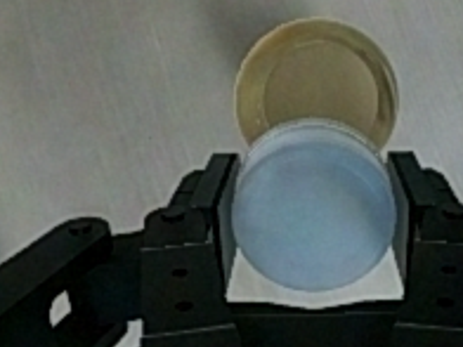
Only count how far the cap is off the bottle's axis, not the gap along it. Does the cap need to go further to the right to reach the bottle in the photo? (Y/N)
Y
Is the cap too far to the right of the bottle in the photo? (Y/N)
N
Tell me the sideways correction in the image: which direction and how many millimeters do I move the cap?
Right, 3.0 mm
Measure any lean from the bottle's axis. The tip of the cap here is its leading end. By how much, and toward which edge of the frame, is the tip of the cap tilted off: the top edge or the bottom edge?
14° toward the top edge
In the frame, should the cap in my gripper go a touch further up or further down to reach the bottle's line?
up
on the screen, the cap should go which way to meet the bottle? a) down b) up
b
